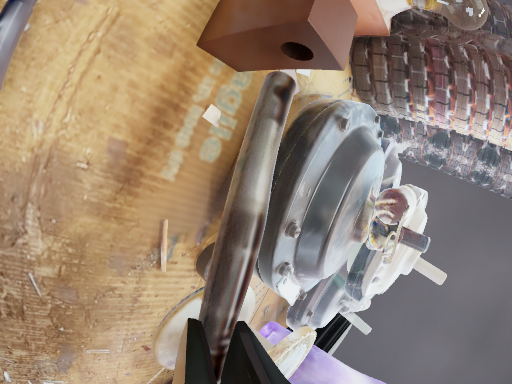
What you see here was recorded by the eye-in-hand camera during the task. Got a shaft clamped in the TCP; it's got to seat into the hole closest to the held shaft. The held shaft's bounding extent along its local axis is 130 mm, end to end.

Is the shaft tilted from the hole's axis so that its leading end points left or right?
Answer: left
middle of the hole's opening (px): (296, 51)
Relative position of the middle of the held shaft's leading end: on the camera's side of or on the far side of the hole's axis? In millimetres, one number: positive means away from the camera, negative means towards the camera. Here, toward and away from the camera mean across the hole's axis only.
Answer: -0.5
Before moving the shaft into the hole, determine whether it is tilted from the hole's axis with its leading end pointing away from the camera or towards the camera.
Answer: away
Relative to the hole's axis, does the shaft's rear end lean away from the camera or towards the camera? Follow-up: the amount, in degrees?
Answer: 16° towards
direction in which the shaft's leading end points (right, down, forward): [0.24, -0.96, 0.18]
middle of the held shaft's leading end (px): (280, 78)
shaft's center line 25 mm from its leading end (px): (268, 127)
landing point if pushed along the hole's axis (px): (291, 49)
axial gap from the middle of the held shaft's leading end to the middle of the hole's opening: 15.8 mm
